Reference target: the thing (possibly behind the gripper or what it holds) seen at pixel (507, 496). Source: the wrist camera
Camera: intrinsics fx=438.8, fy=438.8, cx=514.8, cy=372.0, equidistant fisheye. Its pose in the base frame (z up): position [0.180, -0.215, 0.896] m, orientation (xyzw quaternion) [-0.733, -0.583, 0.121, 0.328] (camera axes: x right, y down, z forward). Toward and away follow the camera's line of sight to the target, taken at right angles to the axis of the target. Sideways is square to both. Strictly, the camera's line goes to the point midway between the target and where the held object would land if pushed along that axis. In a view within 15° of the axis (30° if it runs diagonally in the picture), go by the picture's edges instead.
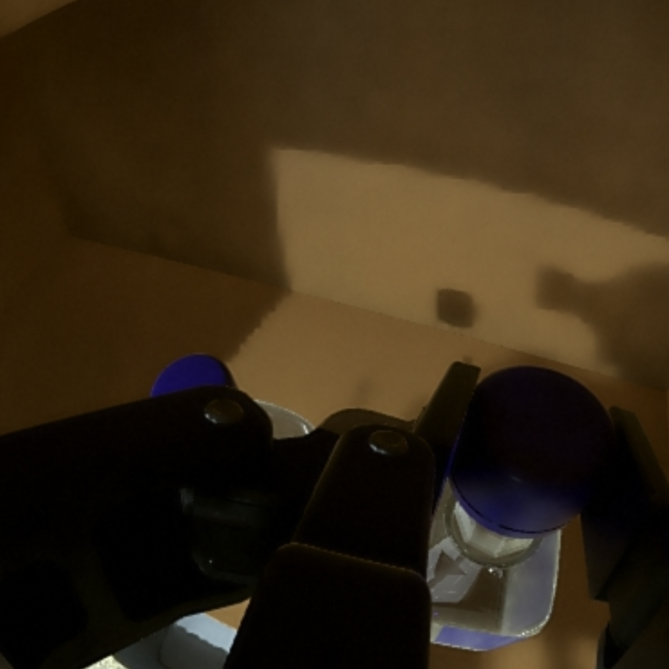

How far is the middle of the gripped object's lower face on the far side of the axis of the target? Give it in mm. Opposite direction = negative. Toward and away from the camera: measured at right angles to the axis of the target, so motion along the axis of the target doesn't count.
-6
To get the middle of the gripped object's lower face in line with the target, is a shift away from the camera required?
yes
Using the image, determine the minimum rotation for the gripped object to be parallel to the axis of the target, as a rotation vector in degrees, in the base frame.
[4, 3, 0]
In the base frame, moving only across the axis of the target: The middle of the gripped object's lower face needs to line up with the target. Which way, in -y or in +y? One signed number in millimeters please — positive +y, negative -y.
4
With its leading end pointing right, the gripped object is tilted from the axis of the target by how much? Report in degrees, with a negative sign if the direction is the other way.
-1
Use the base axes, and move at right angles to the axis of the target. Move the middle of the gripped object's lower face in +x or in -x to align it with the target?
-x
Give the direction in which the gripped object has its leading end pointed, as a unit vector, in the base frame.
[0.06, -0.07, -1.00]
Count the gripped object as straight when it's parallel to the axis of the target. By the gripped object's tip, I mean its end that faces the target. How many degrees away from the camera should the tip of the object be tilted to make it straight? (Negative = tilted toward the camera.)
5°
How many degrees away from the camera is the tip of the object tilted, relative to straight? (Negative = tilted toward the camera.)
-5°
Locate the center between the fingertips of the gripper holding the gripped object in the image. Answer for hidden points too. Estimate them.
[532, 427]
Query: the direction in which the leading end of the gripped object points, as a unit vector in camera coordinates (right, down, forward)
[-0.26, 0.67, 0.70]
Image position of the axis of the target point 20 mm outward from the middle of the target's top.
[523, 463]
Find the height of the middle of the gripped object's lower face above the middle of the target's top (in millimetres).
25
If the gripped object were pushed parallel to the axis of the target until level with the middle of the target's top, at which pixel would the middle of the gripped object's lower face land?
[498, 513]
